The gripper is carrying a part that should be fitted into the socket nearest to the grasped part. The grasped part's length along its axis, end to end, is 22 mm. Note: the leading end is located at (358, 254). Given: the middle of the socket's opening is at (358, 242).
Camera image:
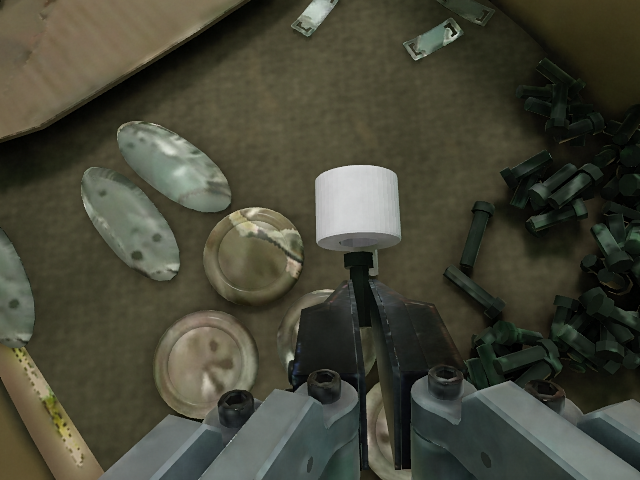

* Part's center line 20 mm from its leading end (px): (362, 322)
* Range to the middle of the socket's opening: 13.4 cm
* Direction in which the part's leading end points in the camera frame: [-0.03, -0.97, 0.23]
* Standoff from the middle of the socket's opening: 3.0 mm
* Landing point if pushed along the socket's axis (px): (358, 244)
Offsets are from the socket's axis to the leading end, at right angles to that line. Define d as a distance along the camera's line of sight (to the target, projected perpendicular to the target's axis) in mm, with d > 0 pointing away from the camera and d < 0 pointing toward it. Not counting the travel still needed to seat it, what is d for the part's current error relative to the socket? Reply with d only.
2.6
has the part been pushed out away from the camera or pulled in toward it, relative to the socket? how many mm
pushed out away from the camera, 2.6 mm
